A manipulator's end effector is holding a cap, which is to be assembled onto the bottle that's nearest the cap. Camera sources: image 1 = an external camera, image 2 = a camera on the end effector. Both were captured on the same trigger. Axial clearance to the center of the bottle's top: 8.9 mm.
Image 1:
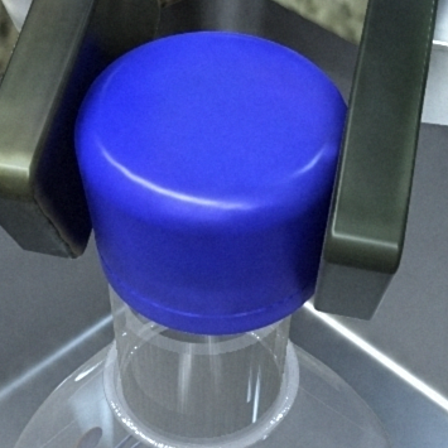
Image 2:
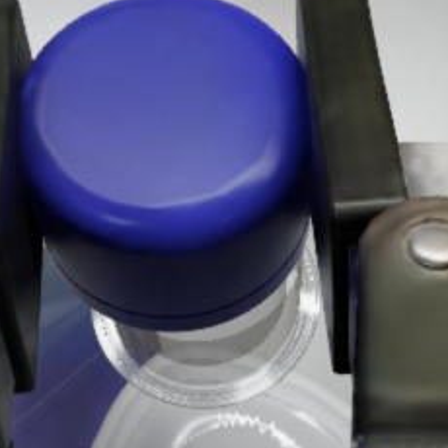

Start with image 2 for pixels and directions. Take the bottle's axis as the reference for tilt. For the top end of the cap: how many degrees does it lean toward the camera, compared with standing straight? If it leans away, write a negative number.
-6°
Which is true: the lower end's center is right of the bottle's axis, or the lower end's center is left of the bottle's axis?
Left
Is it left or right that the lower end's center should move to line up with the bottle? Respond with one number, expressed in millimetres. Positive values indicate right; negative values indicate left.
1.7
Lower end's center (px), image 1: x=217, y=237
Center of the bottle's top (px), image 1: x=203, y=280
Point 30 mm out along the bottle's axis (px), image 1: x=206, y=96
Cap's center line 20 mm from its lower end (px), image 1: x=216, y=120
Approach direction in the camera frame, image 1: [-0.10, 0.68, 0.73]
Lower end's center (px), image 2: x=176, y=209
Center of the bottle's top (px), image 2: x=197, y=238
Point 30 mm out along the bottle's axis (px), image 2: x=179, y=126
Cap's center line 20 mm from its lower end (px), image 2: x=162, y=112
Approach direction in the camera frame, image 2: [0.03, 0.39, 0.92]
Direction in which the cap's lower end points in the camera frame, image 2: [0.03, 0.49, 0.87]
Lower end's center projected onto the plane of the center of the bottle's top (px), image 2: x=182, y=238
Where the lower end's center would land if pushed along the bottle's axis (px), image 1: x=215, y=283
